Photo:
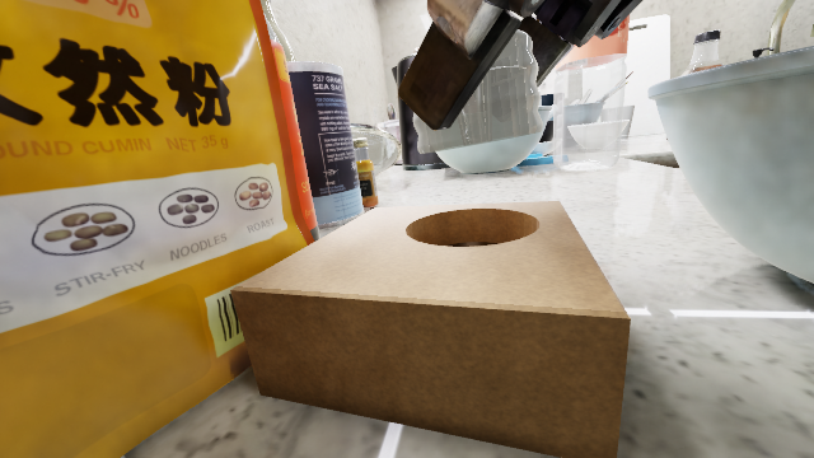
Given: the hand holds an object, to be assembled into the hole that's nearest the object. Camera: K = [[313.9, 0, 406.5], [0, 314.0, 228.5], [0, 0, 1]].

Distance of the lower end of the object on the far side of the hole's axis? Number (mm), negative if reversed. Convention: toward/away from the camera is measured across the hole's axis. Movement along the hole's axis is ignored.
16.1

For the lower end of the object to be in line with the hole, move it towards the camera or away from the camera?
towards

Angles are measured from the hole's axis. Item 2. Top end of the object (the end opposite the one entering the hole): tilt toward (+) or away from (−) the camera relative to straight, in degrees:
-2°

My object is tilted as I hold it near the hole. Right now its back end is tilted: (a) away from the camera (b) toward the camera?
a

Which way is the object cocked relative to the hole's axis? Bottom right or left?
right

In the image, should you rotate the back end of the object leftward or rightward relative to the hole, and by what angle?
Rightward, 5°

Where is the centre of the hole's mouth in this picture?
x=470, y=223

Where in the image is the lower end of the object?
x=477, y=143

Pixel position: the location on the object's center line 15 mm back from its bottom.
x=472, y=105

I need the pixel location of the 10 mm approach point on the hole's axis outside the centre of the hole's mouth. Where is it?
x=468, y=198

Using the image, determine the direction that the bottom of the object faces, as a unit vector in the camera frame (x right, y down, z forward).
[0.18, 0.96, 0.23]

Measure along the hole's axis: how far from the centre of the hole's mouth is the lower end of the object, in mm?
29.4 mm

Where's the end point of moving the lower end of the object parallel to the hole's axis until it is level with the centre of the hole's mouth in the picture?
x=480, y=213

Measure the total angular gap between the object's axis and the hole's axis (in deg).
5°

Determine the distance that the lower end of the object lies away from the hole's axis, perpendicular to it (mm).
16.7 mm
